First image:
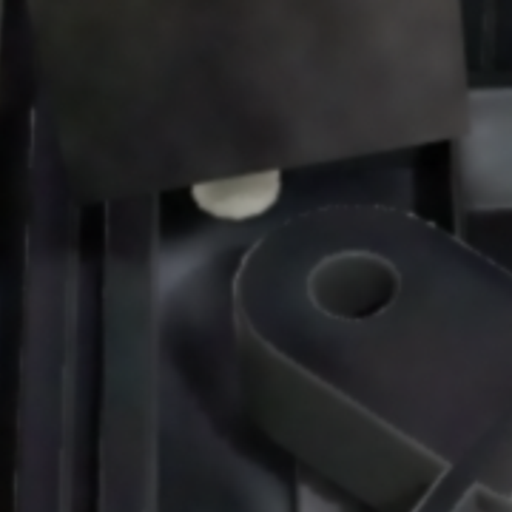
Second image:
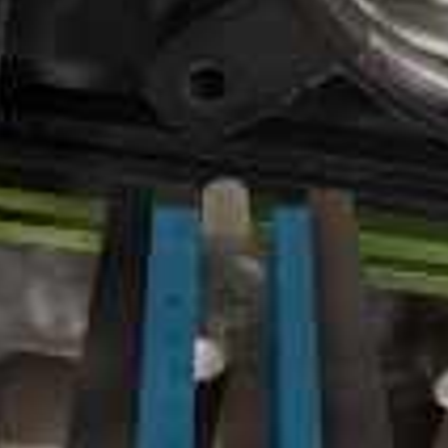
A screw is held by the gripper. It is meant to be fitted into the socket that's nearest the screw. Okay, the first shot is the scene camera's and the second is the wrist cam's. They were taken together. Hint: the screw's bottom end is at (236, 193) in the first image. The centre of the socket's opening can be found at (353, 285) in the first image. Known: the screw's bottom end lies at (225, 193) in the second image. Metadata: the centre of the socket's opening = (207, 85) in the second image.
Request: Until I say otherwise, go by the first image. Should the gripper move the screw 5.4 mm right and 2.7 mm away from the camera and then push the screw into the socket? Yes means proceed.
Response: Yes. It's already straight, so go ahead.
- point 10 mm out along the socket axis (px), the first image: (350, 148)
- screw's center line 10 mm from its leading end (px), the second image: (226, 258)
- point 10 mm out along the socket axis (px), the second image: (206, 140)
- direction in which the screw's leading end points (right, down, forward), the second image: [-0.01, -0.46, 0.89]
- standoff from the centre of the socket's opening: 10.0 mm
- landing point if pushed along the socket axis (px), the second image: (226, 136)
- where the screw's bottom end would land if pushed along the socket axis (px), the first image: (244, 331)
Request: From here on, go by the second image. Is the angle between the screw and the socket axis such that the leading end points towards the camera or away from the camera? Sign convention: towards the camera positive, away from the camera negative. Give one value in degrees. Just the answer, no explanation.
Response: +0.2
